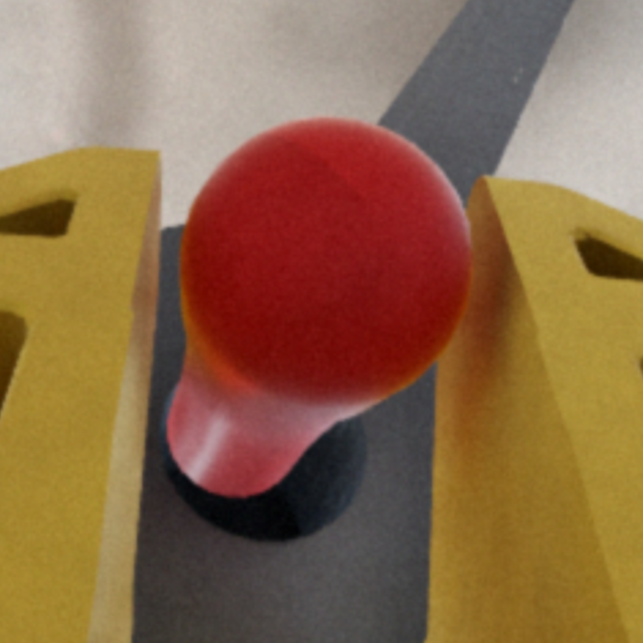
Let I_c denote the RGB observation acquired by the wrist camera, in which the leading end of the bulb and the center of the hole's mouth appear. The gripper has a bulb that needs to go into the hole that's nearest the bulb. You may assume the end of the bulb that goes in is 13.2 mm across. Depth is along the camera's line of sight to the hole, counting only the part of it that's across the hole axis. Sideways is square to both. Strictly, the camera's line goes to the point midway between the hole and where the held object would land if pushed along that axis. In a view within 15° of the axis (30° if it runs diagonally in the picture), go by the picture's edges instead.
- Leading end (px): (233, 432)
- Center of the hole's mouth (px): (264, 440)
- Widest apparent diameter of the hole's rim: 213 px
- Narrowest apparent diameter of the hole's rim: 190 px
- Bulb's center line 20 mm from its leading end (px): (281, 345)
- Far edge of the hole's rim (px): (301, 356)
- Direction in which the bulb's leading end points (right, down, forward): [-0.17, 0.36, 0.92]
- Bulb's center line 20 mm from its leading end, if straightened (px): (287, 303)
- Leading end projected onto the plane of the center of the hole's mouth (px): (221, 460)
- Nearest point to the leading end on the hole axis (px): (278, 411)

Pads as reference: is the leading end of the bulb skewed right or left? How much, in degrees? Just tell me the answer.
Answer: Left, 6°

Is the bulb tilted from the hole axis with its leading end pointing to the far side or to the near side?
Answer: Far side

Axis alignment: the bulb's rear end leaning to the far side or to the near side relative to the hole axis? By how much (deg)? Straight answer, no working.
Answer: Near side, 8°

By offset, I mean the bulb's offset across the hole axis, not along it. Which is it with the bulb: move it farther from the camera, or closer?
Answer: Move it farther from the camera, 3.3 mm.

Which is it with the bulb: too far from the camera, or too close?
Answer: Too close to the camera, 3.3 mm.
